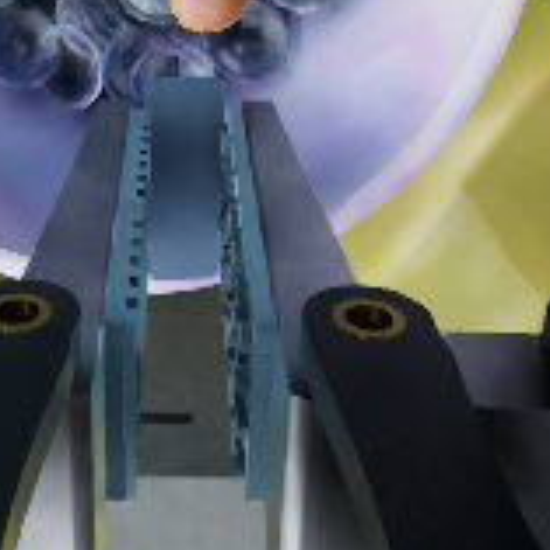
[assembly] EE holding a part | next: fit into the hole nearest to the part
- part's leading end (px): [182, 278]
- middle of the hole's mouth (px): [157, 417]
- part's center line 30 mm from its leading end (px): [185, 106]
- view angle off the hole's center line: 50°
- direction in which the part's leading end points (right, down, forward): [0.02, 0.91, 0.42]
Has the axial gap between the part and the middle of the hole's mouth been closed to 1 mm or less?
no
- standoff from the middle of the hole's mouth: 34.5 mm
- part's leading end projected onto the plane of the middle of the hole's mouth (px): [175, 445]
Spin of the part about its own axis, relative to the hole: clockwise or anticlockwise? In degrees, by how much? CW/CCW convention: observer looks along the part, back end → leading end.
anticlockwise, 6°
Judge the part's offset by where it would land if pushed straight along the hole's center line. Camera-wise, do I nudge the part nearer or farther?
farther
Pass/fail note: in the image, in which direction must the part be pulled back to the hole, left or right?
Left
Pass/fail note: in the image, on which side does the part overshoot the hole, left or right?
Right
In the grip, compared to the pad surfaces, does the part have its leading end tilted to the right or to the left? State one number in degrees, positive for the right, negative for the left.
0
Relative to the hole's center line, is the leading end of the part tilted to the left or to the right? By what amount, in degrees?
right, 1°
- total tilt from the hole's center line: 1°
